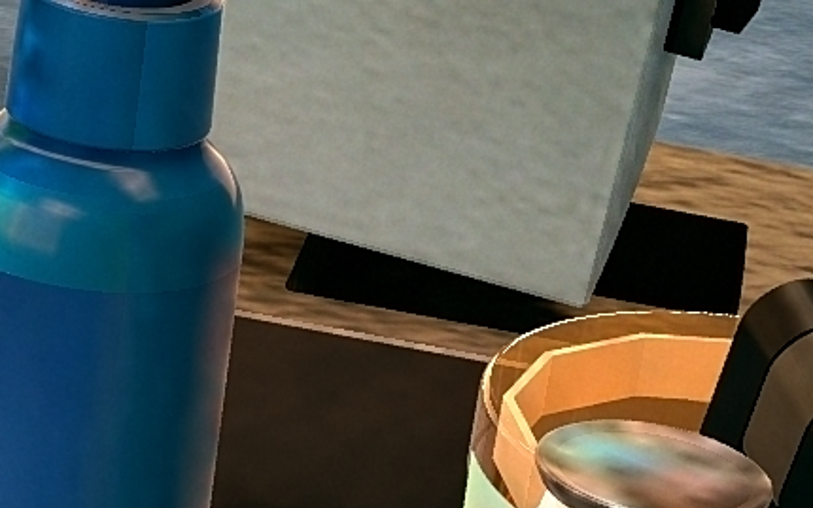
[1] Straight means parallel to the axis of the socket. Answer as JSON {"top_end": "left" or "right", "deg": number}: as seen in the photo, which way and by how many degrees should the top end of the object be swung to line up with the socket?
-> {"top_end": "left", "deg": 3}
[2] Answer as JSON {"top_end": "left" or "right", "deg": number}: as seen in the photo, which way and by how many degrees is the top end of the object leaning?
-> {"top_end": "right", "deg": 3}
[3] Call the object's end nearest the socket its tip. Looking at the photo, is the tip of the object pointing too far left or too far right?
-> It's pointing too far left.
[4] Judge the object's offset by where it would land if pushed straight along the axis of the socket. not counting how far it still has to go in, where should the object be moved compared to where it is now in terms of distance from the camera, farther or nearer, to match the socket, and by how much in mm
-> nearer, 6.1 mm
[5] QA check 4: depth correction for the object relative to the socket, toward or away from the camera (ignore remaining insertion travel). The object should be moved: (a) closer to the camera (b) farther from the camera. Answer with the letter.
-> a
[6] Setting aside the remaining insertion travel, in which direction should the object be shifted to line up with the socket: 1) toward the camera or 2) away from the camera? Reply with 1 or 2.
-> 1
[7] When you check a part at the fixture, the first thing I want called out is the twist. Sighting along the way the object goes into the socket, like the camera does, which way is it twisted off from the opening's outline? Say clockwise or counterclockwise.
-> clockwise
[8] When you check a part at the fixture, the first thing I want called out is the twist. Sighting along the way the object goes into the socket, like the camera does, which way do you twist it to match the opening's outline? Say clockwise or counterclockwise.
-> counterclockwise
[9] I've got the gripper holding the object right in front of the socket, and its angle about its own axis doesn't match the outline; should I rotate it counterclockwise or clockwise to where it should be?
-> Rotate it 4° counterclockwise.
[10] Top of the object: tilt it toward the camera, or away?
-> Away
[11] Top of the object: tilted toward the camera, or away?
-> Toward
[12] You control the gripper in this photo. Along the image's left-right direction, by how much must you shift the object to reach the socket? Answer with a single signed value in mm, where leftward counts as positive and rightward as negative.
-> -19.0 mm
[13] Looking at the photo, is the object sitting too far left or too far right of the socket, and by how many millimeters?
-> Too far left, 19.0 mm
